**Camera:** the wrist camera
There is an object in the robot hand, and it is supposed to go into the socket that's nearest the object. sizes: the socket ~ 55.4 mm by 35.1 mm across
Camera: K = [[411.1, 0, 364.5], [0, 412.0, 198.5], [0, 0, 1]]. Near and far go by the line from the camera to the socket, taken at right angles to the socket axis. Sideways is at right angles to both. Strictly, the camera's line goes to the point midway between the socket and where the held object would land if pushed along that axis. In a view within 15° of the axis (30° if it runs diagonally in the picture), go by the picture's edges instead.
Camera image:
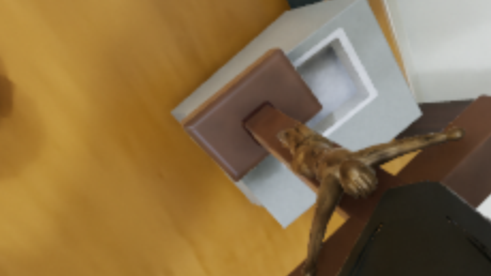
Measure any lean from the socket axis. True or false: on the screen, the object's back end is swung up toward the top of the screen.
True
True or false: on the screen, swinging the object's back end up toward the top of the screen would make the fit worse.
True
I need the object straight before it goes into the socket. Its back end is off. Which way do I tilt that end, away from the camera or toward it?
Away from the camera.
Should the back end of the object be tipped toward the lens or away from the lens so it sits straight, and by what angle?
Away from the lens, 3°
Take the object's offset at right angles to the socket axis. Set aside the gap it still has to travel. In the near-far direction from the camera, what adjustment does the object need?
Move it farther from the camera.
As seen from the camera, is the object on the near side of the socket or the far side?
near
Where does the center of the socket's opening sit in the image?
[312, 100]
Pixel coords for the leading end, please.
[251, 113]
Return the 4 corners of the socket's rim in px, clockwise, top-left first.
[246, 105], [337, 36], [370, 95], [289, 160]
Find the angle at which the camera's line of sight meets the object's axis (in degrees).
14°
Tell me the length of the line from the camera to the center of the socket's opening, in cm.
21.3 cm
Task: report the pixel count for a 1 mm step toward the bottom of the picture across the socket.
2.0
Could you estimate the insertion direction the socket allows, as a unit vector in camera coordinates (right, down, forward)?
[-0.46, -0.36, 0.81]
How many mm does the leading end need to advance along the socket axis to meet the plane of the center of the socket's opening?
Unclear from this far: about 0 to 21 mm. A closer look would help.
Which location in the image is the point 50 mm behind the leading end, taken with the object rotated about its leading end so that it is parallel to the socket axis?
[283, 140]
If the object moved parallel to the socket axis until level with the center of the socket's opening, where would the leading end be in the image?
[249, 111]
